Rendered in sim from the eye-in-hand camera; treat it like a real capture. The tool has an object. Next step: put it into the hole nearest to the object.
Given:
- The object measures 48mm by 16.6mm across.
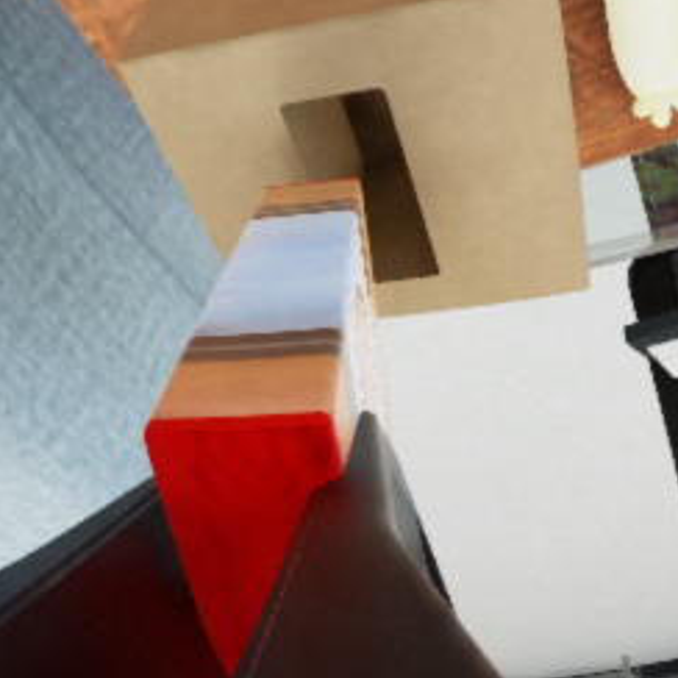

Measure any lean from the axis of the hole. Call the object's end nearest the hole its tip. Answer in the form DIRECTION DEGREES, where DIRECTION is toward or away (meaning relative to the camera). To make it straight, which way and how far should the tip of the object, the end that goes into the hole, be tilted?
toward 28.5

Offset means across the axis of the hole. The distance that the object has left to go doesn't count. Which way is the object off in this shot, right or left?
It's off to the left.

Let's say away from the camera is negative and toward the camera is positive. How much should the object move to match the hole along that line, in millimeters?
+10.1 mm

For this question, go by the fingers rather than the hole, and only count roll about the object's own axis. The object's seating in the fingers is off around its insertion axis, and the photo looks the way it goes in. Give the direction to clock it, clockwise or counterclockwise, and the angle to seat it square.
counterclockwise, 9.2°

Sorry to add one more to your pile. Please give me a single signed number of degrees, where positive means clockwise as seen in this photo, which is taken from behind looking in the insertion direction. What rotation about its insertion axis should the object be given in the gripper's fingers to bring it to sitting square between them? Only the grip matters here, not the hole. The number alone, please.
-9.2

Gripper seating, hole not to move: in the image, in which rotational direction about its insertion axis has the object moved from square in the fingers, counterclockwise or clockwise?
Clockwise

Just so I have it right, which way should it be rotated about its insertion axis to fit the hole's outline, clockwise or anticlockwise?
Anticlockwise

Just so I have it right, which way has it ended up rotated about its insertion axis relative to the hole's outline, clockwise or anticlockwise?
Clockwise
